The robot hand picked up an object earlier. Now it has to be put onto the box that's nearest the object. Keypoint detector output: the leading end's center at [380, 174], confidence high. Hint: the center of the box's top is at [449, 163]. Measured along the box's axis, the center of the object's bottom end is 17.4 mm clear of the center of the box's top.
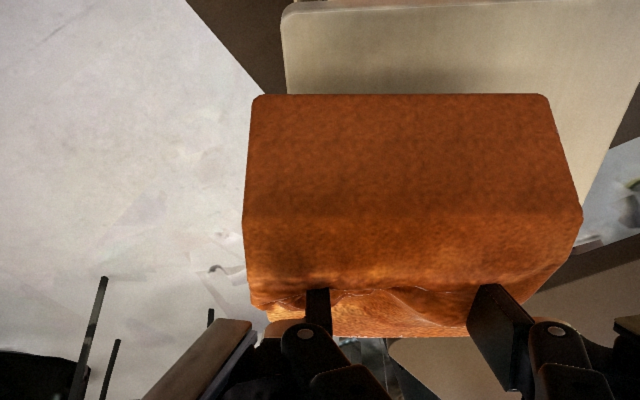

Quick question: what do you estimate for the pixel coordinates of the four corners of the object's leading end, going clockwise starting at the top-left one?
[254, 89], [544, 89], [458, 228], [274, 229]

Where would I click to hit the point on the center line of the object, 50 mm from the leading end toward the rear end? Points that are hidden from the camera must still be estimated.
[390, 283]

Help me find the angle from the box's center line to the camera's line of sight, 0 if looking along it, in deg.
42°

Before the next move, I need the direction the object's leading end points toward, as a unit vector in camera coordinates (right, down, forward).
[-0.01, -0.87, 0.49]

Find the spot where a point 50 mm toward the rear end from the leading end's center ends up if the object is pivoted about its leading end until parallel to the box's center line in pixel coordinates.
[393, 264]

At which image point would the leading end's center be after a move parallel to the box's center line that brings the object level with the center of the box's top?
[376, 150]

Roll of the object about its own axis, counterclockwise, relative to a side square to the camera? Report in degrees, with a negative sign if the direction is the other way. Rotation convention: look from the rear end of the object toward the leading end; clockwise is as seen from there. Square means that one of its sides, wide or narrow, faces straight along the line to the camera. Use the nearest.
-10

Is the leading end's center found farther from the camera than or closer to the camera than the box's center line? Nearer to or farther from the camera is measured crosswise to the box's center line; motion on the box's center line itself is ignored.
Closer

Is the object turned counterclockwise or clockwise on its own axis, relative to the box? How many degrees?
Clockwise, 4°

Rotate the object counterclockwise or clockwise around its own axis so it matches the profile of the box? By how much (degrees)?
Counterclockwise, 4°

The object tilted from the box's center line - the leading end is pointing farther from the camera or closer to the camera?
Closer

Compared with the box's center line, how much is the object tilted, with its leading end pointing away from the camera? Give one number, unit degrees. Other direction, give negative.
-16

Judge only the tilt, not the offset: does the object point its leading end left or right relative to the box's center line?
Right

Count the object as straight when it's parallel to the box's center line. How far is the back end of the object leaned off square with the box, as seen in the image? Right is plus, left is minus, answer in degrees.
-4°
